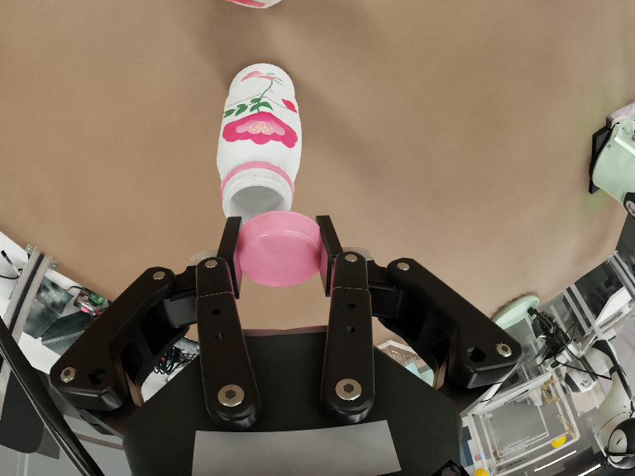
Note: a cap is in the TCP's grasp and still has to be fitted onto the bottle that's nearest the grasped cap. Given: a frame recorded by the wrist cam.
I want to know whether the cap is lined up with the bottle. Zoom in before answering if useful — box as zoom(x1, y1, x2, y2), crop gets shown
zoom(180, 140, 390, 350)
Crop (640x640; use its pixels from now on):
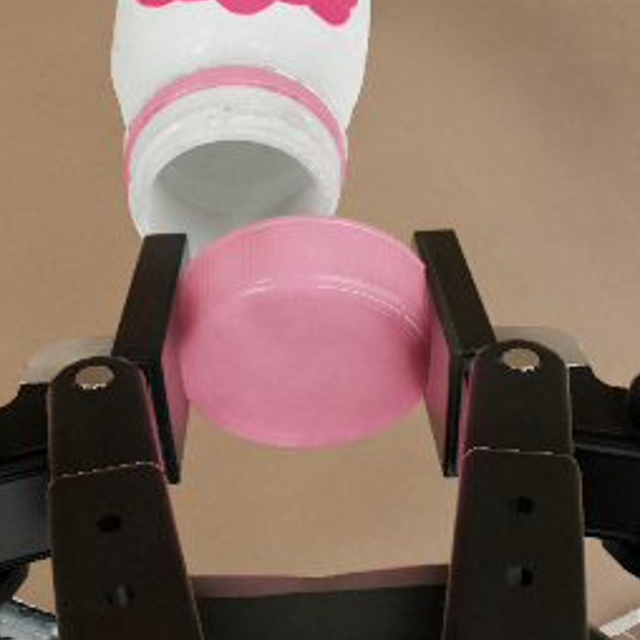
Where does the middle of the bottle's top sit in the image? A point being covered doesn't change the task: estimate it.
(234, 212)
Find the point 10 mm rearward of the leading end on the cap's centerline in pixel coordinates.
(306, 364)
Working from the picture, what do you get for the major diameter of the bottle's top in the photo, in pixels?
200 px
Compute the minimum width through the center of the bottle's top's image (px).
154 px
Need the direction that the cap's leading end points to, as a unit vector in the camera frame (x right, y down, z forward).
[-0.12, -0.71, 0.69]
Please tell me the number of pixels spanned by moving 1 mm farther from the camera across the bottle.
4.4
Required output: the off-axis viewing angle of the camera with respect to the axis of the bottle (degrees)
40°
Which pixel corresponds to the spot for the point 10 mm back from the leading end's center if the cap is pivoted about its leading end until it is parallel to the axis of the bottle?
(308, 364)
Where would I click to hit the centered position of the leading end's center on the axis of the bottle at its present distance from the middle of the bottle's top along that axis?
(233, 313)
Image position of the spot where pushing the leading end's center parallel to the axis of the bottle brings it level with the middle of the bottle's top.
(297, 214)
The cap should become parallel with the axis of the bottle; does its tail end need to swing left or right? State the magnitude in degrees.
Right, 1°
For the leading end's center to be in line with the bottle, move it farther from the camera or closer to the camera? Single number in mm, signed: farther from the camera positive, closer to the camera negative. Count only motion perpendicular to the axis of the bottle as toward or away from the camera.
-1
